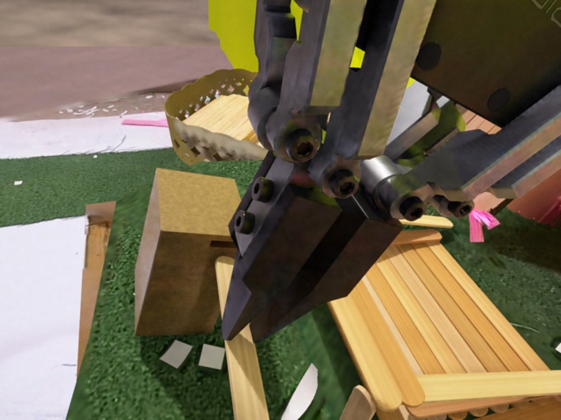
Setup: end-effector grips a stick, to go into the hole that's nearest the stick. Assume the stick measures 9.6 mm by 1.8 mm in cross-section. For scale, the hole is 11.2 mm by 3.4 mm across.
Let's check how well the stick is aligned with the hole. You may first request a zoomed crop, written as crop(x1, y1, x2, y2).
crop(180, 190, 280, 290)
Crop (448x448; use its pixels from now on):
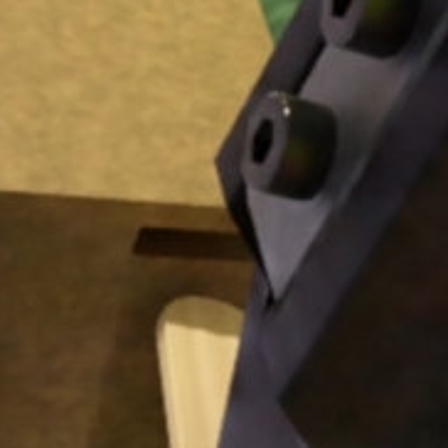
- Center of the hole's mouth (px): (199, 244)
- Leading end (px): (207, 304)
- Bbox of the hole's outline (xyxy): [129, 225, 268, 262]
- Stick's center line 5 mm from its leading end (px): (213, 346)
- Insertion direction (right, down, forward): [-0.28, -0.64, 0.72]
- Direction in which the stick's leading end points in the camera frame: [-0.22, -0.61, 0.76]
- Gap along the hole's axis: 1.9 mm
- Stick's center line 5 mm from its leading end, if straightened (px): (217, 347)
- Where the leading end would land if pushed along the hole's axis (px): (203, 288)
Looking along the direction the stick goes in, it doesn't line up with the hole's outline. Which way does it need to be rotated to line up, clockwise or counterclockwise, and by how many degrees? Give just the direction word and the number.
counterclockwise 9
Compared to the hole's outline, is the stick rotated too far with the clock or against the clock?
with
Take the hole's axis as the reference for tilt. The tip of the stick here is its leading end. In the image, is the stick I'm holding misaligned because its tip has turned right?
Yes
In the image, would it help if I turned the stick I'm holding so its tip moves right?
No
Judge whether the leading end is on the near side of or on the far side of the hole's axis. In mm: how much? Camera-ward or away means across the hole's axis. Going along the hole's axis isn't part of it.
5.4 mm to the far side
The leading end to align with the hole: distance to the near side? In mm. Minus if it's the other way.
+5.4
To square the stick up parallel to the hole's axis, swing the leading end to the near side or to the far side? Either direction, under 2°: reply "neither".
Near side
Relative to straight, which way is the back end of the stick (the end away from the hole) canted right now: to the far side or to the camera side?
Camera side
